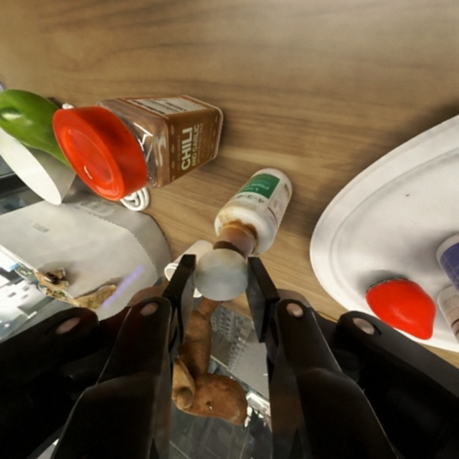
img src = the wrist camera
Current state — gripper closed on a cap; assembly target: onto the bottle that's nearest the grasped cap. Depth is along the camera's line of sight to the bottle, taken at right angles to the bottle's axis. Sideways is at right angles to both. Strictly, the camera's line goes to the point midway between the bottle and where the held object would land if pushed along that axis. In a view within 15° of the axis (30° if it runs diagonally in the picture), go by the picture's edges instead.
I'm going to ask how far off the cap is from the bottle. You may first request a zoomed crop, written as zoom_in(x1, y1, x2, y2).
zoom_in(180, 190, 280, 290)
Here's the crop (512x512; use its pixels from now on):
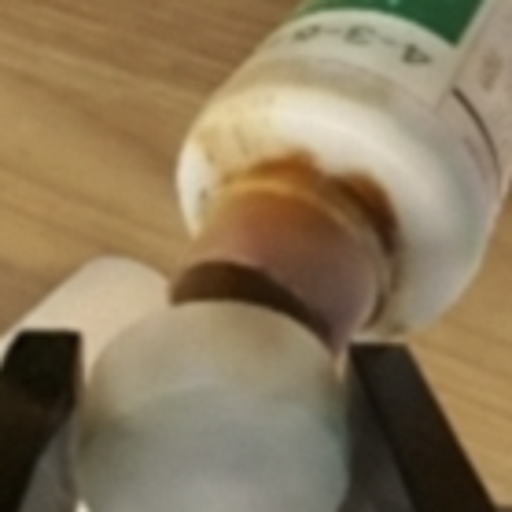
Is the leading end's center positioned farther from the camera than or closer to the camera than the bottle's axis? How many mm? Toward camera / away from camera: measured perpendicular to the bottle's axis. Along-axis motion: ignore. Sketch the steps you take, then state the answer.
Leading end at (214, 397), bottle at (247, 327)
Gap along the axis ≈ 11.5 mm
Pushed straight on, it lands at (260, 324)
Its miss has a component of 9.7 px closer to the camera
Scale that way ≈ 5.23 px/mm
Offset = 9.7 / 5.23 = 1.9 mm
Final answer: 1.9 mm closer
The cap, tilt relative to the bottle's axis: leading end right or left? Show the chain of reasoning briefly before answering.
Leading end at (214, 397)
10 mm back along its center line: (214, 473)
If it were straight, that would be at (167, 472)
The difference has a component of 40.0 px right
At about 10.34 px/mm, that's 40.0 / 10.34 = 3.9 mm
Its tail end leans asin(3.9 / 10) = 23° that way, so its leading end points left
Final answer: Left
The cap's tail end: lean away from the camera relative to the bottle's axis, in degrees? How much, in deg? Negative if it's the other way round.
-18
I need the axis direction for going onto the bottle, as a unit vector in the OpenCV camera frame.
[0.43, -0.58, 0.69]
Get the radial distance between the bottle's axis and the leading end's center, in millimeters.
2.1
